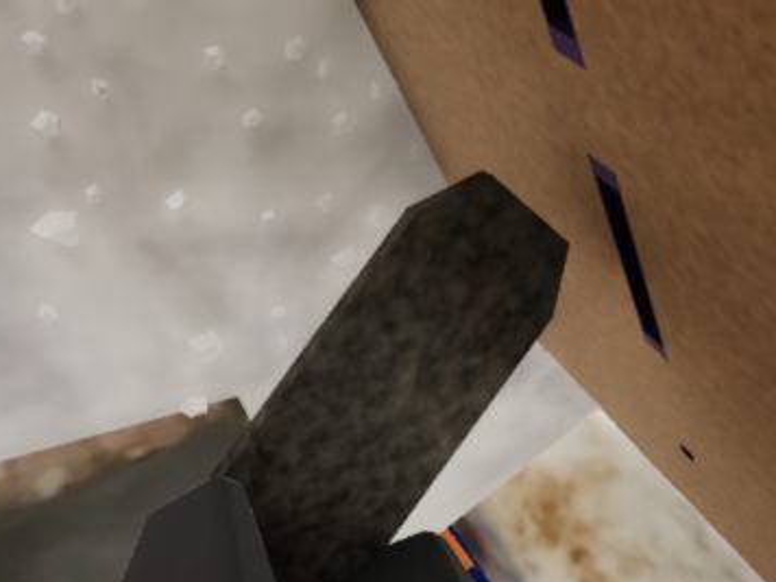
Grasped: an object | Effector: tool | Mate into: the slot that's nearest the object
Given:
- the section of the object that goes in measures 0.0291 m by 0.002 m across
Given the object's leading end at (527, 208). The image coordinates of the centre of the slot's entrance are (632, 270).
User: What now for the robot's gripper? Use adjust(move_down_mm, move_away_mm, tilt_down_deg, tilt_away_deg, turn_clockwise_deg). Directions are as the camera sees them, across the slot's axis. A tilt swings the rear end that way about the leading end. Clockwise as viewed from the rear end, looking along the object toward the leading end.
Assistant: adjust(13.1, 3.1, -17, -6, 9)
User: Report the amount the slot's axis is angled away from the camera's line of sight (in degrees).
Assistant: 75 deg
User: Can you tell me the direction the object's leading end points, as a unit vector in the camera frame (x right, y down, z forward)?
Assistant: [0.56, -0.80, -0.22]
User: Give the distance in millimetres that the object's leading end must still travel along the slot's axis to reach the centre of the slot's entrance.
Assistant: 5.8 mm
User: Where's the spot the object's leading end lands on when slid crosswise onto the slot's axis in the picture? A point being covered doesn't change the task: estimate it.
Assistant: (591, 300)
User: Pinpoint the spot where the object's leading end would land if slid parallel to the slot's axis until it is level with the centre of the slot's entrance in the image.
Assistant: (569, 176)
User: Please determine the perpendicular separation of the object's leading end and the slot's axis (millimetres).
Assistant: 13.5 mm
